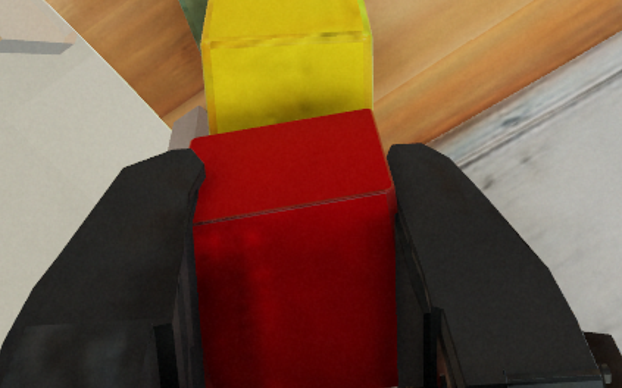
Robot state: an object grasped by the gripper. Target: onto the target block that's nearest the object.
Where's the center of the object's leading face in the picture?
(295, 201)

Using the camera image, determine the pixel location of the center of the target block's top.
(290, 113)

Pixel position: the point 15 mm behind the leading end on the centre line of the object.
(297, 250)

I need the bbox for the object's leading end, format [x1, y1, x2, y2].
[189, 106, 397, 293]

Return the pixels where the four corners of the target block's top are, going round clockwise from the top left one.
(199, 41), (374, 34), (374, 179), (212, 187)

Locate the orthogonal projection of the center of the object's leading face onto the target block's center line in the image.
(291, 154)

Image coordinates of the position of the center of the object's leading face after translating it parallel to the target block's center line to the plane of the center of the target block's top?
(294, 158)

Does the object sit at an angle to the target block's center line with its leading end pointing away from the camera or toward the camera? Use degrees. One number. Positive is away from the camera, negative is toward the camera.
+11

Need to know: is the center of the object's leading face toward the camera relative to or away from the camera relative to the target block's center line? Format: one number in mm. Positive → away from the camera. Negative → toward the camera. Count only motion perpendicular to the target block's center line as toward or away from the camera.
+9.2

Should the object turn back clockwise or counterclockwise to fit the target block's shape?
clockwise

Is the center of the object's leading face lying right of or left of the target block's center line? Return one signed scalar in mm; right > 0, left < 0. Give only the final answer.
+0.5
